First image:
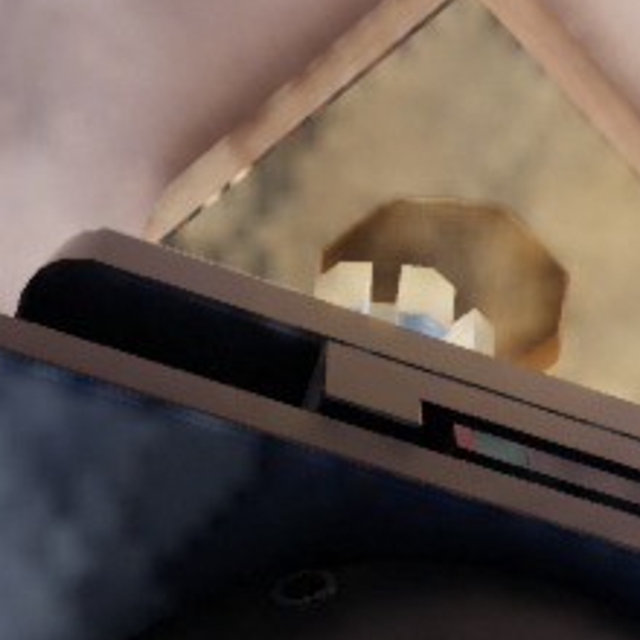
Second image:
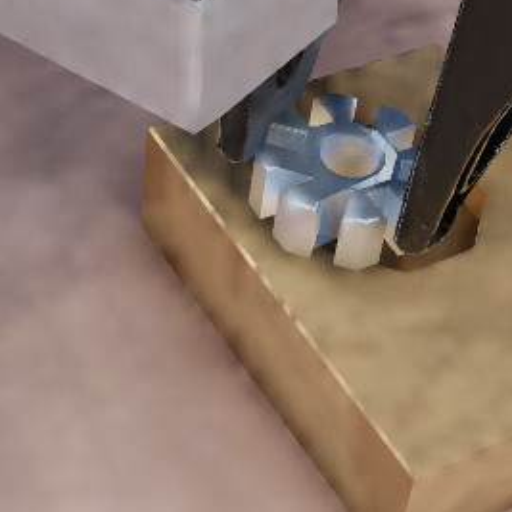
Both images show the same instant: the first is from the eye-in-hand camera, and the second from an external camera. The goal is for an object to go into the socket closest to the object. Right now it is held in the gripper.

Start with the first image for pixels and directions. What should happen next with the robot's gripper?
Shift the object 6.9 mm right and 7.6 mm towards the camera. Then guide it straight in.

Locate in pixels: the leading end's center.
(383, 354)

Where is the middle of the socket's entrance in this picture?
(439, 309)

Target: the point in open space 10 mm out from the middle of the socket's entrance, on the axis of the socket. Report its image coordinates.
(434, 350)

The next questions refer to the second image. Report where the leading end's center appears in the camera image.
(340, 203)

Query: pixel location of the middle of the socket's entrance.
(387, 196)

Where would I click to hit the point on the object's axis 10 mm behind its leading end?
(348, 163)

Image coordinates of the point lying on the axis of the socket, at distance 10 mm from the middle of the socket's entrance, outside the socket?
(396, 156)

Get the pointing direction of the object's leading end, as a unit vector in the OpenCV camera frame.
[-0.22, 0.64, 0.73]

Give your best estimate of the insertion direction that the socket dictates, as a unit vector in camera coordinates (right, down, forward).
[-0.21, 0.65, 0.73]

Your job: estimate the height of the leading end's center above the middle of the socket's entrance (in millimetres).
2.0 mm

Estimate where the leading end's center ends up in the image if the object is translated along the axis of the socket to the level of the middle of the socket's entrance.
(339, 211)

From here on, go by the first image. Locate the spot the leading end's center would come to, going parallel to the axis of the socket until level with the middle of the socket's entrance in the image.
(384, 346)

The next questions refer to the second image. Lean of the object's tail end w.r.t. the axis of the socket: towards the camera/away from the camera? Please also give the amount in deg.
0°
